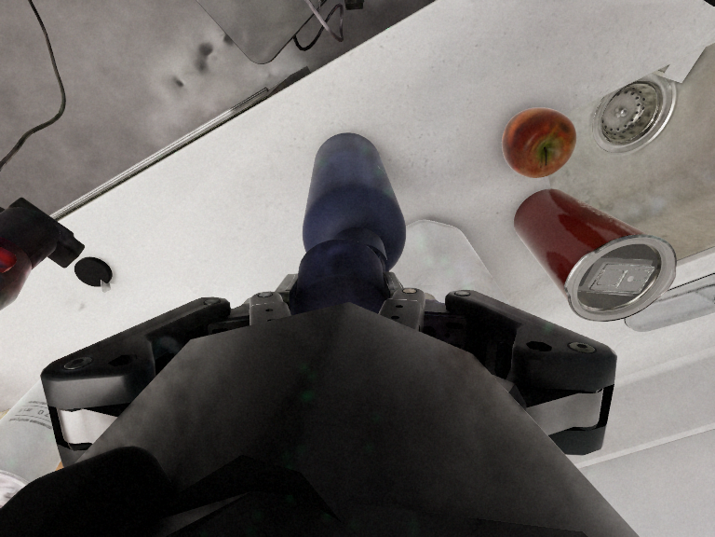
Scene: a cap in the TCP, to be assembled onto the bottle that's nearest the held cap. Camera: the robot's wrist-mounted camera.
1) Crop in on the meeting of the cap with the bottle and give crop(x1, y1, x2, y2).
crop(260, 100, 470, 310)
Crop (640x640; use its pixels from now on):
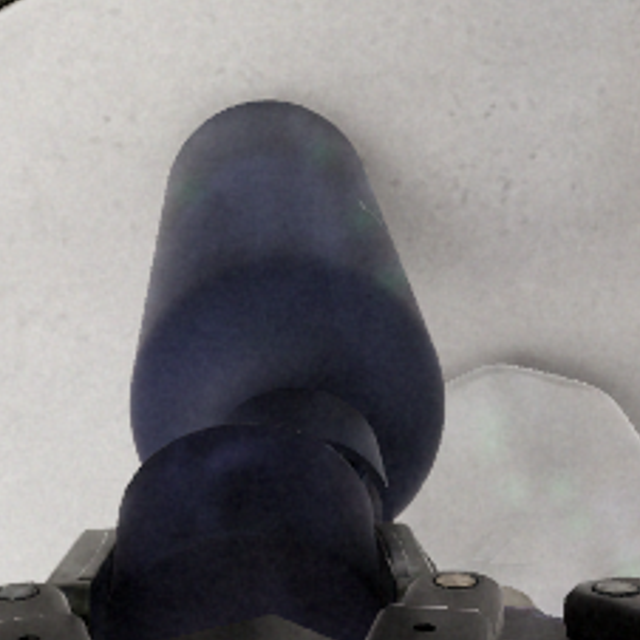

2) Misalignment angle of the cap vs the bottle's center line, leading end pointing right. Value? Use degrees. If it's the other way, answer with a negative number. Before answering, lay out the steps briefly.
Leading end at [246, 524]
20 mm back along its center line: [246, 608]
If it were straight, that would be at [248, 594]
The difference has a component of 2.9 px left
At about 6.56 px/mm, that's 2.9 / 6.56 = 0.4 mm
Its tail end leans asin(0.4 / 20) = 1° that way, so its leading end points right
=> 1

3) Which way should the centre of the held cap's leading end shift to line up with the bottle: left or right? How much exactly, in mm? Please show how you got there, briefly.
Leading end at [246, 524], bottle at [298, 520]
Gap along the axis ≈ 24.7 mm
Pushed straight on, it lands at [245, 453]
Its miss has a component of 49.2 px left
Scale that way ≈ 5.27 px/mm
Offset = 49.2 / 5.27 = 9.3 mm
=> Right, 9.3 mm

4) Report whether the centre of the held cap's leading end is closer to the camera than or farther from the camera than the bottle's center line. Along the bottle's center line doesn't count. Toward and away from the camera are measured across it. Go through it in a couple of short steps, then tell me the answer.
Leading end at [246, 524], bottle at [298, 520]
Gap along the axis ≈ 24.7 mm
Pushed straight on, it lands at [245, 453]
Its miss has a component of 69.6 px closer to the camera
Scale that way ≈ 4.56 px/mm
Offset = 69.6 / 4.56 = 15.3 mm
=> Closer

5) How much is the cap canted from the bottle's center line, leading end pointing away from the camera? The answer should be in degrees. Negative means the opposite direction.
-8
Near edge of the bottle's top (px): [294, 435]
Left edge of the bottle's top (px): [203, 526]
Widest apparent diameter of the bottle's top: 189 px
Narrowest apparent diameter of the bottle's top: 160 px
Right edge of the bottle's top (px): [393, 514]
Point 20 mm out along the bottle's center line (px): [304, 579]
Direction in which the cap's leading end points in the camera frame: [-0.03, -0.64, 0.77]
